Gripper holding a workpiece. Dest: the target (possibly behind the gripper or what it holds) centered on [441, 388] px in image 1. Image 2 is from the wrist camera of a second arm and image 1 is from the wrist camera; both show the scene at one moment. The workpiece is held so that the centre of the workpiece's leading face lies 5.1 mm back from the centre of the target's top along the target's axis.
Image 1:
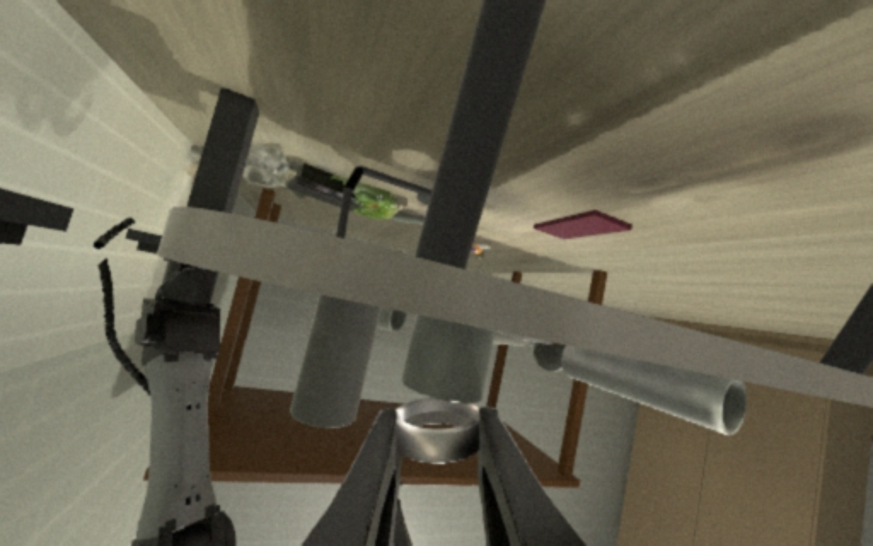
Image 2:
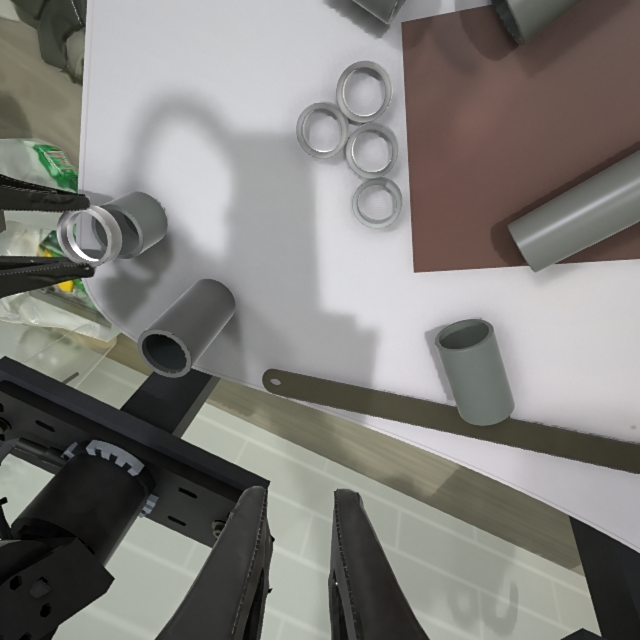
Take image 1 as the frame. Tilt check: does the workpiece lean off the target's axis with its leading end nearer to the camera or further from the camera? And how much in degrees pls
nearer, 4°

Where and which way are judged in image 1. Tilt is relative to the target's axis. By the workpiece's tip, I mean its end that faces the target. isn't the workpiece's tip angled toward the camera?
yes

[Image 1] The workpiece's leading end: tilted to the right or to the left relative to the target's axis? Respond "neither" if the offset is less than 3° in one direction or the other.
left

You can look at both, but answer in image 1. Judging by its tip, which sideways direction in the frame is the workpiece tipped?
Left

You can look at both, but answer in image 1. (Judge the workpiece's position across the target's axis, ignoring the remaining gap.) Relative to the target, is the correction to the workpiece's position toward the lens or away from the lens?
Away from the lens

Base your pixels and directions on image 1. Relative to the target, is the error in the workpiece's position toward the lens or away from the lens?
Toward the lens
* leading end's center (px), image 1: (437, 412)
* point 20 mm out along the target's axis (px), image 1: (427, 452)
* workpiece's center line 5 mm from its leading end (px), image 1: (437, 429)
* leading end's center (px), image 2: (95, 235)
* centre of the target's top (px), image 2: (117, 232)
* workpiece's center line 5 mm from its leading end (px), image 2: (88, 236)
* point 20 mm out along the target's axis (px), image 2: (87, 249)
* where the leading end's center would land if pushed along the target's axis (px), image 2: (102, 231)
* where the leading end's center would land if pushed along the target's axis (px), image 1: (441, 394)

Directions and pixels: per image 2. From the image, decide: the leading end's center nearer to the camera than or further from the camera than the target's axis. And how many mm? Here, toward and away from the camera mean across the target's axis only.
further, 6.5 mm

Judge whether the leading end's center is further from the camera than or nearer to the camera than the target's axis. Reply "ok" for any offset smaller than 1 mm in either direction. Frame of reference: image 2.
further
